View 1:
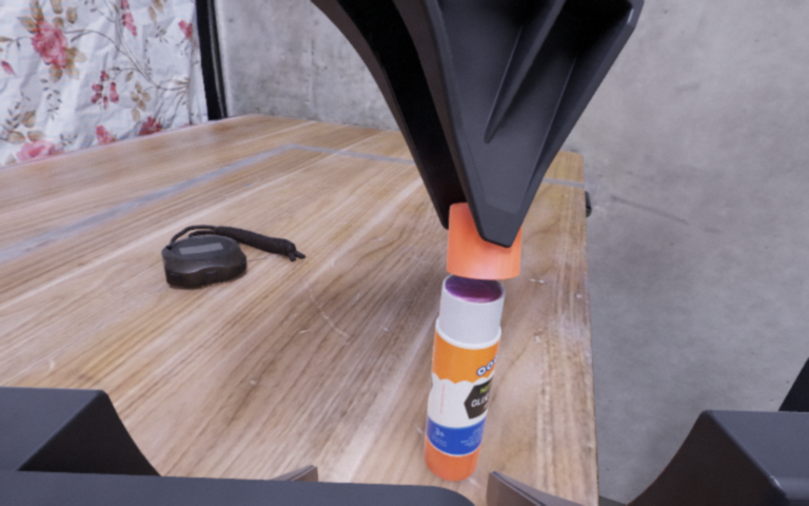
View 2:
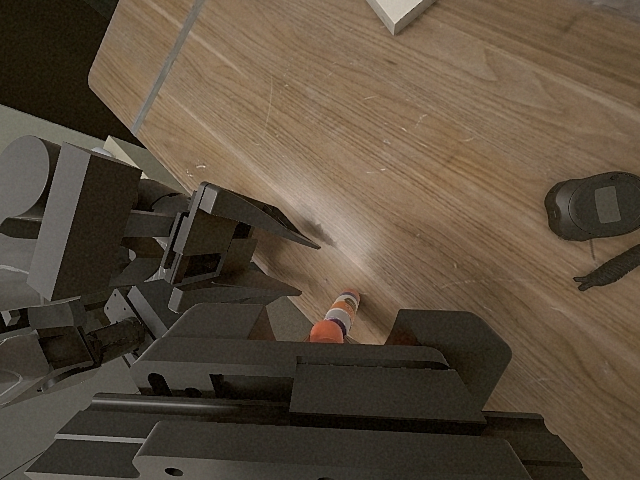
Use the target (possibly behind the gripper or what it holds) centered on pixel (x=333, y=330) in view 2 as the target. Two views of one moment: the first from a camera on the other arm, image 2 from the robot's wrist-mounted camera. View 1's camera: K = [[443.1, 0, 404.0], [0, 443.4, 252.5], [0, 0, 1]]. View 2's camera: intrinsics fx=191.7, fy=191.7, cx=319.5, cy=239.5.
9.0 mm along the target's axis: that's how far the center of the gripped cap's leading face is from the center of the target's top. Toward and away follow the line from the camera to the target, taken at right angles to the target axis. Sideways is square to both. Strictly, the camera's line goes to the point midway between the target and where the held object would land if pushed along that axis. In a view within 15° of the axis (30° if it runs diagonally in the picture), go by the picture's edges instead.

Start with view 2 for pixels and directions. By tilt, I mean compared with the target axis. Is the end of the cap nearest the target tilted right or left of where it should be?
left
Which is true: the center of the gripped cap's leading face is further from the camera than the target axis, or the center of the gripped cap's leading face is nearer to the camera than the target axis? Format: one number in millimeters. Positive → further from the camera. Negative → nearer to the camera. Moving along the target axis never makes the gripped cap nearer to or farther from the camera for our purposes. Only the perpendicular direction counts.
2.0
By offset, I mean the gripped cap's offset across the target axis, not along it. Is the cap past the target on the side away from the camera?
Yes
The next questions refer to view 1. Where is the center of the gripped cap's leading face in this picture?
x=482, y=271
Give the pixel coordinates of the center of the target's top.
x=473, y=286
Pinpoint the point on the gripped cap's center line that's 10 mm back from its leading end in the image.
x=483, y=244
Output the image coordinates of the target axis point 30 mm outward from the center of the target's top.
x=483, y=215
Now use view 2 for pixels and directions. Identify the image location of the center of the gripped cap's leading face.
x=326, y=335
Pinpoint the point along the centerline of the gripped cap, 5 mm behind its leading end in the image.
x=326, y=338
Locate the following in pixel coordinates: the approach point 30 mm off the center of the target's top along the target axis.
x=324, y=349
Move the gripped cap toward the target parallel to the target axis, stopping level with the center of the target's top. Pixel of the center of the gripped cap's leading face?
x=329, y=330
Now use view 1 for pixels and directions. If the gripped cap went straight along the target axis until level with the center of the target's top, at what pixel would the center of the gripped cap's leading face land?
x=479, y=291
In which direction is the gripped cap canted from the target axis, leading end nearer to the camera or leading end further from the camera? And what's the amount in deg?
15.2 degrees nearer
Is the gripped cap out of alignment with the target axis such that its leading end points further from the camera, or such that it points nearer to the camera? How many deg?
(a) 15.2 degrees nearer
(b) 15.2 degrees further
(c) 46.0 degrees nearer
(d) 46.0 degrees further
a
